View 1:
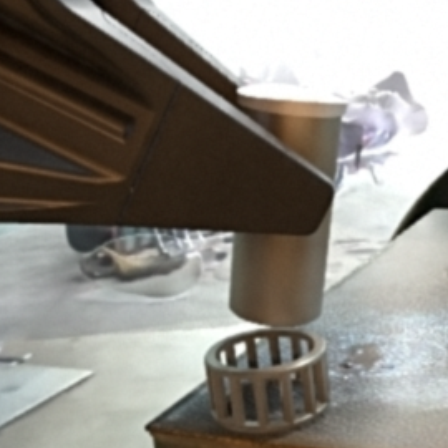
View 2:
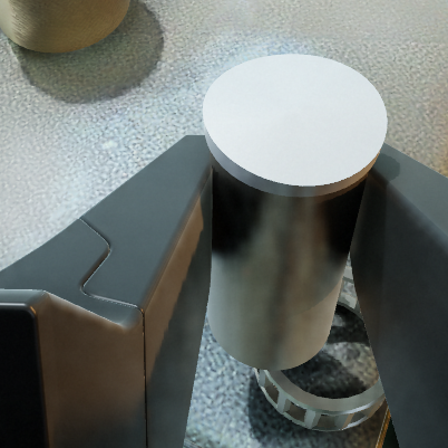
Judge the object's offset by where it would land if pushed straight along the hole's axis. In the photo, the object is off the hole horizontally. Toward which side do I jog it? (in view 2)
The right side

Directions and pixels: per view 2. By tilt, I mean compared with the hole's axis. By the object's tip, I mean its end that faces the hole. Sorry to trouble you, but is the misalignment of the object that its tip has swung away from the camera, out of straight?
No

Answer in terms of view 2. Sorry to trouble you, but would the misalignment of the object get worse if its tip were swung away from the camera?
No
